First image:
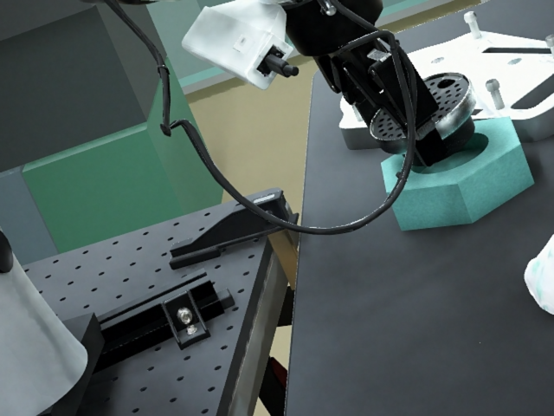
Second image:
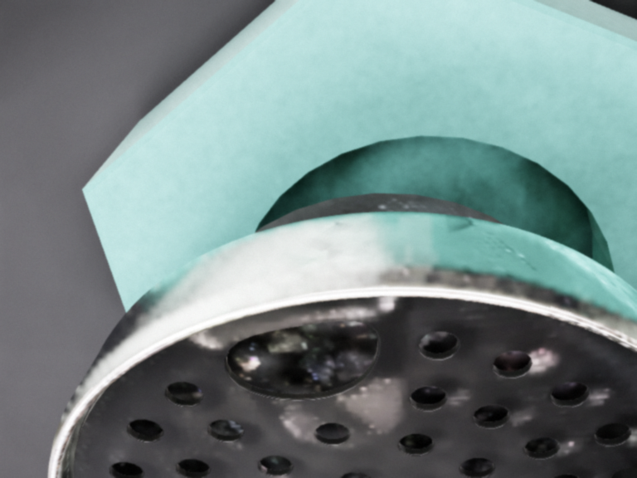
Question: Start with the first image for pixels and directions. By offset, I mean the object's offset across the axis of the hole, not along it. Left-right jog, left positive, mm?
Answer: -3.3 mm

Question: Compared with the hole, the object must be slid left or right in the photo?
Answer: Right

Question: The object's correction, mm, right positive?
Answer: 3.3 mm

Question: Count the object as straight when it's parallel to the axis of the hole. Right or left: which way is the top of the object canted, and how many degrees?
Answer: Left, 8.4 degrees

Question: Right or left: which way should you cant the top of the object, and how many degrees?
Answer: Right, 8.4 degrees

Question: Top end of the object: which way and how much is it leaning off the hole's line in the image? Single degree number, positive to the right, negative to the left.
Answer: -8.4°

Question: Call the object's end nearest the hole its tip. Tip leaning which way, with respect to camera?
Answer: Away from the camera.

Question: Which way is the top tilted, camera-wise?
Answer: Toward the camera.

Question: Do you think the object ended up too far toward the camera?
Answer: No

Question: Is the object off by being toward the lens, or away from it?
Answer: Away from the lens, 6.8 mm.
